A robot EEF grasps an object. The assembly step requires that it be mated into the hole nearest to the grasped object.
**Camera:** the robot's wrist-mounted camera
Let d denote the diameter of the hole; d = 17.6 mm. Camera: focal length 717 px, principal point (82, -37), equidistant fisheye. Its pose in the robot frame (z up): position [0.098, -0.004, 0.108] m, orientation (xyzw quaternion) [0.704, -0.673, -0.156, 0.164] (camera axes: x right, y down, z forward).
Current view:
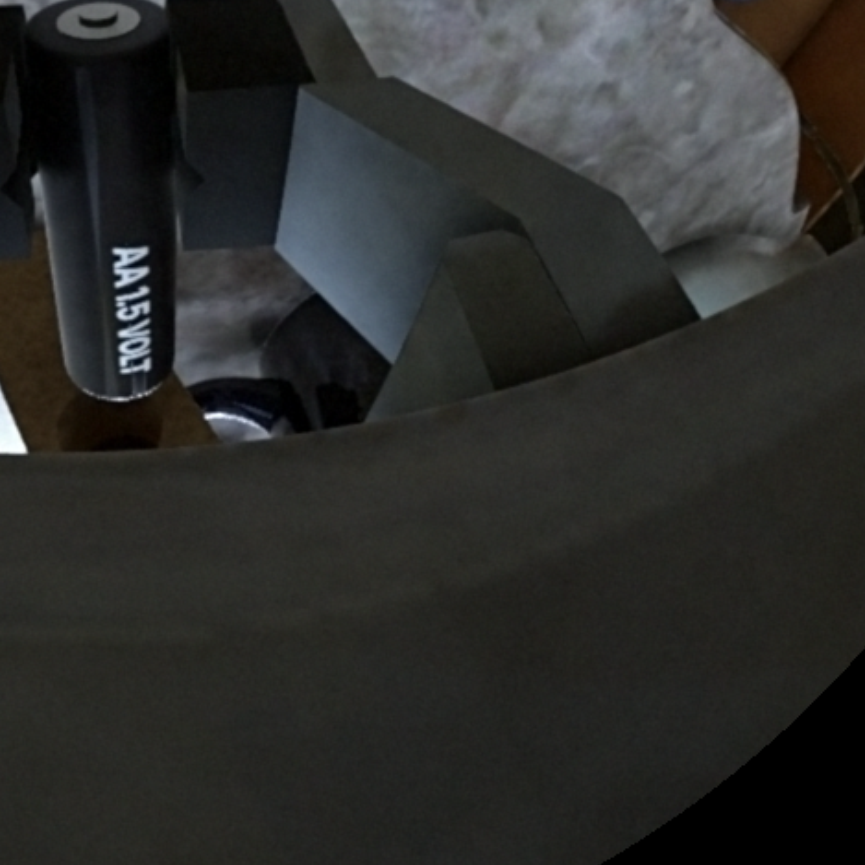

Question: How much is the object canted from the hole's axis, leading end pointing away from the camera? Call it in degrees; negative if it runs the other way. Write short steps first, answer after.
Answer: If it were straight, the object would be seen about 32° from end-on
It's seen about 37° from end-on
Its tail end leans 37 - 32 = 5° away from the camera, so its leading end points toward the camera
Final answer: -5
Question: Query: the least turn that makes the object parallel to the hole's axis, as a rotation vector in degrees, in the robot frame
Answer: [1, -5, 5]
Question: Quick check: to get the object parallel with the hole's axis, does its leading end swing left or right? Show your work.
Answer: Leading end at (120, 360)
50 mm back along its center line: (97, 14)
If it were straight, that would be at (51, 44)
The difference has a component of 54.7 px right
At about 11.29 px/mm, that's 54.7 / 11.29 = 4.8 mm
Its tail end leans asin(4.8 / 50) = 6° that way, so its leading end points left
Final answer: right
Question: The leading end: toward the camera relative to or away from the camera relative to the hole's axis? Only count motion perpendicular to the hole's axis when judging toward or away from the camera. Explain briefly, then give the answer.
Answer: Leading end at (120, 360), hole at (109, 427)
Gap along the axis ≈ 29.6 mm
Pushed straight in, it lands at (141, 449)
Its miss has a component of 29.6 px toward the camera
Scale that way ≈ 5.16 px/mm
Offset = 29.6 / 5.16 = 5.7 mm
Final answer: toward
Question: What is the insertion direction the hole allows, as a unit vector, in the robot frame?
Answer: [-0.98, -0.20, 0.00]
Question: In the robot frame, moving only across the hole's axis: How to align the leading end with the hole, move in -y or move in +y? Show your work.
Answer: Move right ≈ -4.0 mm, along [0.19, -0.96, -0.18]
Move away from the camera ≈ 5.7 mm, along [-0.04, 0.18, -0.98]
y: -4.0 × -0.96 + 5.7 × 0.18 = 4.9 mm
Final answer: +y
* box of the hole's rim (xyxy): [56, 383, 162, 473]
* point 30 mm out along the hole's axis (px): (81, 331)
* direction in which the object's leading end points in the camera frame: [0.07, 0.93, 0.35]
